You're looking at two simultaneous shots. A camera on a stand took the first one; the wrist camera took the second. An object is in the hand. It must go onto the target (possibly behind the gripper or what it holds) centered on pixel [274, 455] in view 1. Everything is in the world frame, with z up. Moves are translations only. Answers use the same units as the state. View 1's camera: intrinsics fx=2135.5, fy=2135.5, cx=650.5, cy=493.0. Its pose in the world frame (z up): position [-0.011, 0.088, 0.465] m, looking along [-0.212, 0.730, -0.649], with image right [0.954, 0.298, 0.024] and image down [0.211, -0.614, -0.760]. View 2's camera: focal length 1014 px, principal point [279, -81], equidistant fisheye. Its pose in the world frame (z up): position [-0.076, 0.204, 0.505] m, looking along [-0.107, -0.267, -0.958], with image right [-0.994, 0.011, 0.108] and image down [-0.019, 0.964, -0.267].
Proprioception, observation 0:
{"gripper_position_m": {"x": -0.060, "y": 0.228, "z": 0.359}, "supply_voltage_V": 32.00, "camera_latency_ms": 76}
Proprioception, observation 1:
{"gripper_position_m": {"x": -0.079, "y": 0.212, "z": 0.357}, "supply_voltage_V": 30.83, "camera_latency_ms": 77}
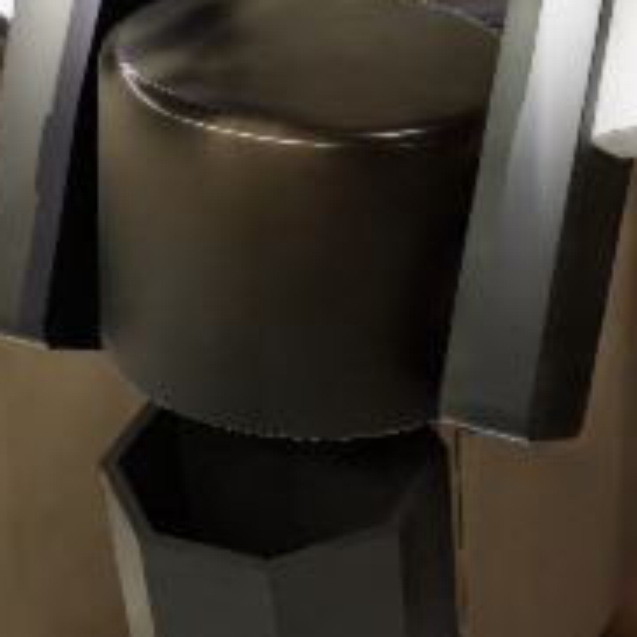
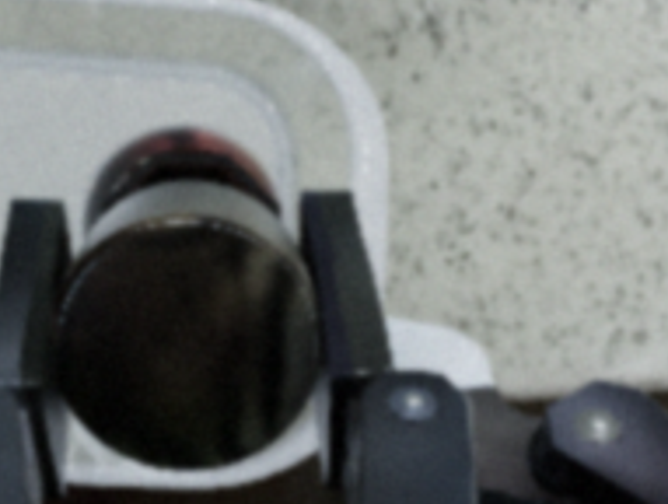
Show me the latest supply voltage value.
30.83 V
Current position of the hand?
{"x": -0.079, "y": 0.212, "z": 0.357}
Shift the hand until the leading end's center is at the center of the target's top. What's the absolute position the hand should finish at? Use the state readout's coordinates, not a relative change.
{"x": -0.079, "y": 0.204, "z": 0.350}
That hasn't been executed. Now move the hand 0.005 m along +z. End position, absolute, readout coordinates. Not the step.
{"x": -0.079, "y": 0.212, "z": 0.362}
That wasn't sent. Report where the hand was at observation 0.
{"x": -0.060, "y": 0.228, "z": 0.359}
